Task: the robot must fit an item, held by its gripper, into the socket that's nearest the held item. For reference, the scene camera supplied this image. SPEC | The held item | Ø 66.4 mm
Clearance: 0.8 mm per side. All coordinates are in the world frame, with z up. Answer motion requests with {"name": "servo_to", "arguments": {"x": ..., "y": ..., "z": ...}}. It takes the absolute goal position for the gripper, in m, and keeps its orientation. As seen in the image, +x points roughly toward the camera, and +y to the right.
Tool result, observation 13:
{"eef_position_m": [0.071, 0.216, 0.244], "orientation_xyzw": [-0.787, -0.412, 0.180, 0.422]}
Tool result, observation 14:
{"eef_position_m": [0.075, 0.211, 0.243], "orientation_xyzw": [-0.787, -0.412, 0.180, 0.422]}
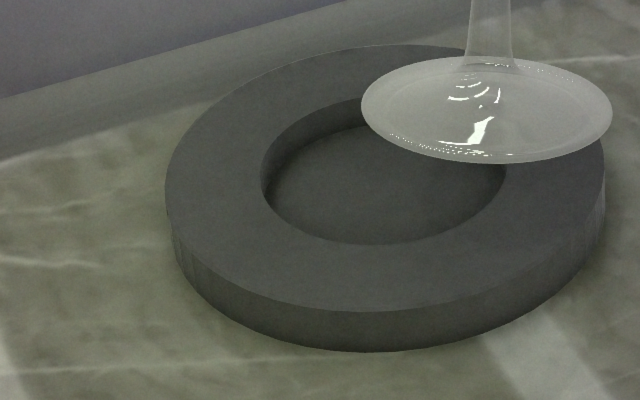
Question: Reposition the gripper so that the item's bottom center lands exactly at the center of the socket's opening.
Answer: {"name": "servo_to", "arguments": {"x": 0.069, "y": 0.181, "z": 0.220}}
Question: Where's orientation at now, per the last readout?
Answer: [-0.787, -0.412, 0.180, 0.422]
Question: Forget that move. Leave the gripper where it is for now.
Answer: {"name": "servo_to", "arguments": {"x": 0.075, "y": 0.211, "z": 0.243}}
